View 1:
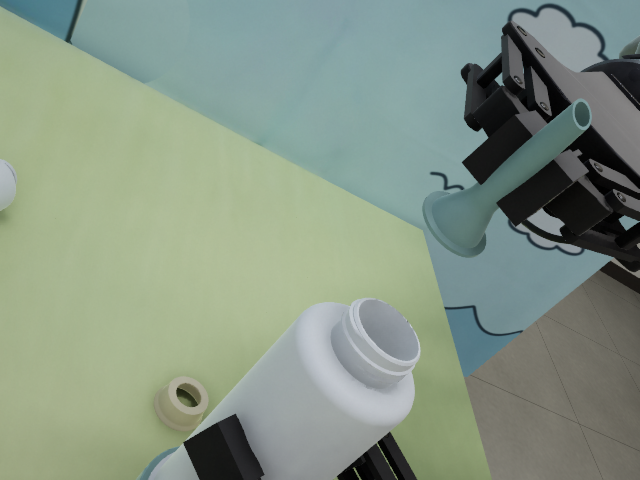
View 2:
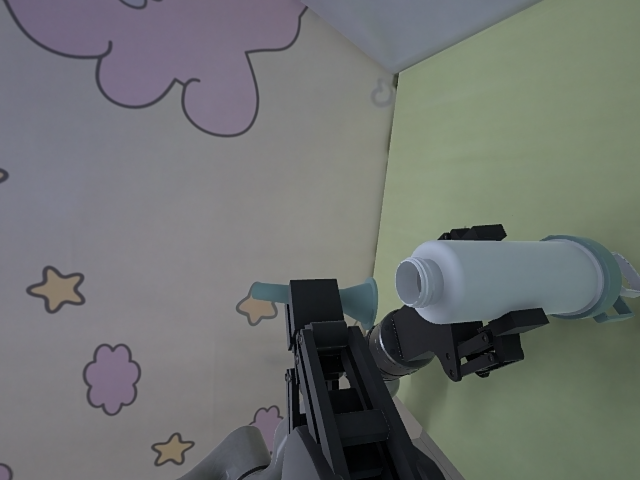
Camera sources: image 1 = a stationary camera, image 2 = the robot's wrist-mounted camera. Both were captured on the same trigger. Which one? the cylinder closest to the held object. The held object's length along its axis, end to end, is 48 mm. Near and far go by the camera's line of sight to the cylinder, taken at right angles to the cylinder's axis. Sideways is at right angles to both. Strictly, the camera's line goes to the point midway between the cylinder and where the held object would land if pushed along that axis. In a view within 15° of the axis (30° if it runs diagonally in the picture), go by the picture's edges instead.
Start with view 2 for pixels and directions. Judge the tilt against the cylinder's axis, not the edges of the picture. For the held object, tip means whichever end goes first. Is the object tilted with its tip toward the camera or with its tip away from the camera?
It's tilted 11° with its tip toward the camera.
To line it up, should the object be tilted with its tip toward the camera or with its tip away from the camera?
Tilt it 11° with its tip away from the camera.
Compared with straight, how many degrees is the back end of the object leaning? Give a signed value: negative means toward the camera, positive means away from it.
+11°
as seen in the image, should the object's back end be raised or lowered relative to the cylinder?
it should be lowered.
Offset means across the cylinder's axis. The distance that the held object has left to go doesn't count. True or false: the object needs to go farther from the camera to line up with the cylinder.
True
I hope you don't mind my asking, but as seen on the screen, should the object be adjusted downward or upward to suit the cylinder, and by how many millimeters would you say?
Upward, 8.7 mm
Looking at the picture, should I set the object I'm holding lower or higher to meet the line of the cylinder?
higher
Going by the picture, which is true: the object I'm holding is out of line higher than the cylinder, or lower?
lower
